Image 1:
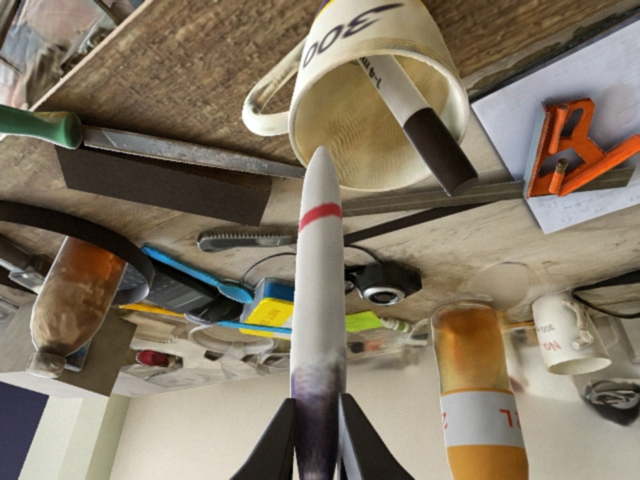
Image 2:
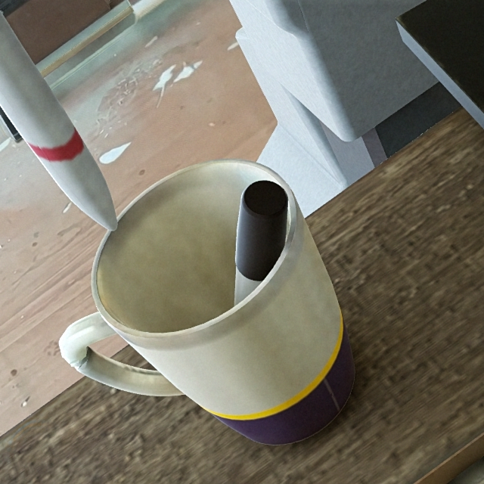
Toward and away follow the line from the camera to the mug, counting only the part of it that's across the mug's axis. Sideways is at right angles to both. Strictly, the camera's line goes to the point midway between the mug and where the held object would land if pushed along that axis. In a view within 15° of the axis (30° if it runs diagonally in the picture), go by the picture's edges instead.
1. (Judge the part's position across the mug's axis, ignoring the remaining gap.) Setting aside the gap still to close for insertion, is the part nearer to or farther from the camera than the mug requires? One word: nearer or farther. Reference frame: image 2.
farther

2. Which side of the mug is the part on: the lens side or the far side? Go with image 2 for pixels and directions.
the far side

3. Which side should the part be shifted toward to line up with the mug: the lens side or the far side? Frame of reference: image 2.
the lens side

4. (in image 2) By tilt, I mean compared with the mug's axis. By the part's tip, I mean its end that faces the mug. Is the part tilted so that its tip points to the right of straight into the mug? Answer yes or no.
no

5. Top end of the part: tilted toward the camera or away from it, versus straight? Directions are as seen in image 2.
Away

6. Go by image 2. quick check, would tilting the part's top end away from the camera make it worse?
yes

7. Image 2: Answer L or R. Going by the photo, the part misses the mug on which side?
L

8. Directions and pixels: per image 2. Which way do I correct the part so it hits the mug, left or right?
right
